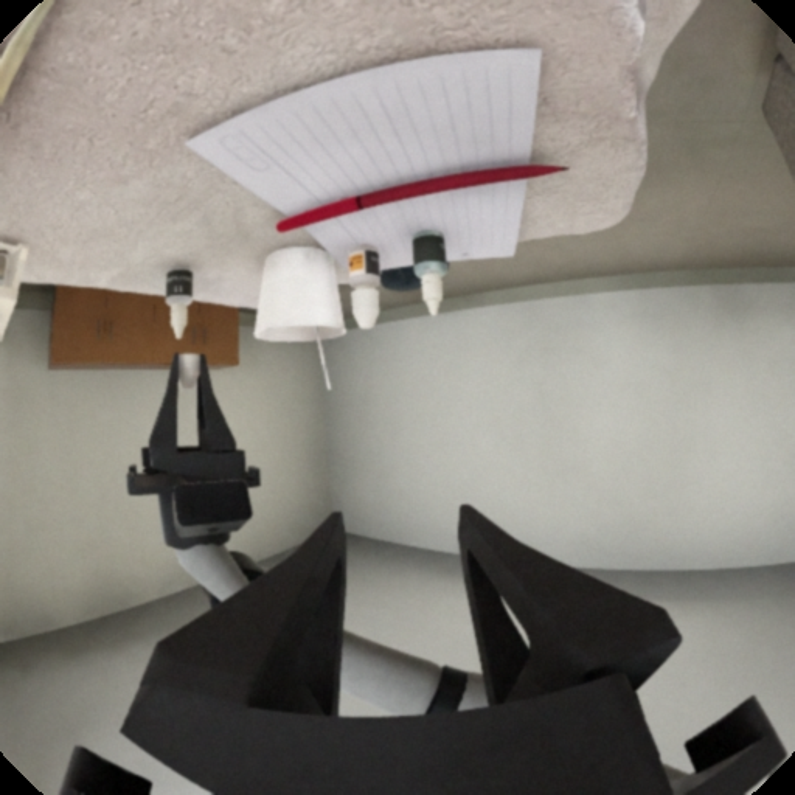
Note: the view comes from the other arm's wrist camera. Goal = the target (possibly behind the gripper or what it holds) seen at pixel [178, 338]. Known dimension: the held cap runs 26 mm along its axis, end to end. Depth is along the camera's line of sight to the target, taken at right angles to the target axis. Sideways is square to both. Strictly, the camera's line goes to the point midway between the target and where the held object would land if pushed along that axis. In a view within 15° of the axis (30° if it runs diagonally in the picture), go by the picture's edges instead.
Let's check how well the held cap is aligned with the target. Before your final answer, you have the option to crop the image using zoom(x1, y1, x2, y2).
zoom(110, 280, 270, 440)
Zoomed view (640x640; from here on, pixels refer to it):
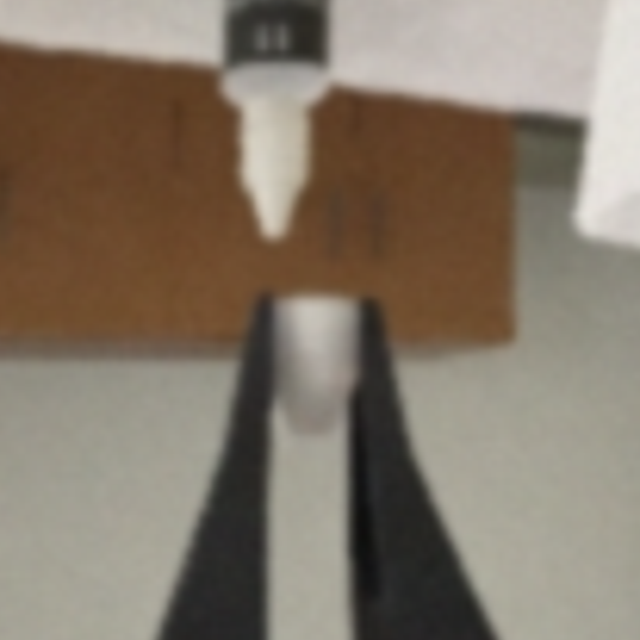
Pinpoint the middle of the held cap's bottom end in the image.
(312, 303)
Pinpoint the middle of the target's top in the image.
(274, 236)
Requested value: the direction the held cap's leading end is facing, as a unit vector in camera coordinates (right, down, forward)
[-0.05, -1.00, 0.01]
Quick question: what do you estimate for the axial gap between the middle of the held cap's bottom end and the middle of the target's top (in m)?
0.0119 m
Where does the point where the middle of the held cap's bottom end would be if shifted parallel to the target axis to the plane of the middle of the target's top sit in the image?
(312, 243)
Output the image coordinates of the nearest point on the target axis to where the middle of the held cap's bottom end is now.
(274, 298)
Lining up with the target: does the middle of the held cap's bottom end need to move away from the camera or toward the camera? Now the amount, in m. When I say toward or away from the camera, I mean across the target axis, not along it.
Hard to tell from this view: probably between 0.0320 m toward and 0.0040 m toward. I'd look again from closer, or from another side.
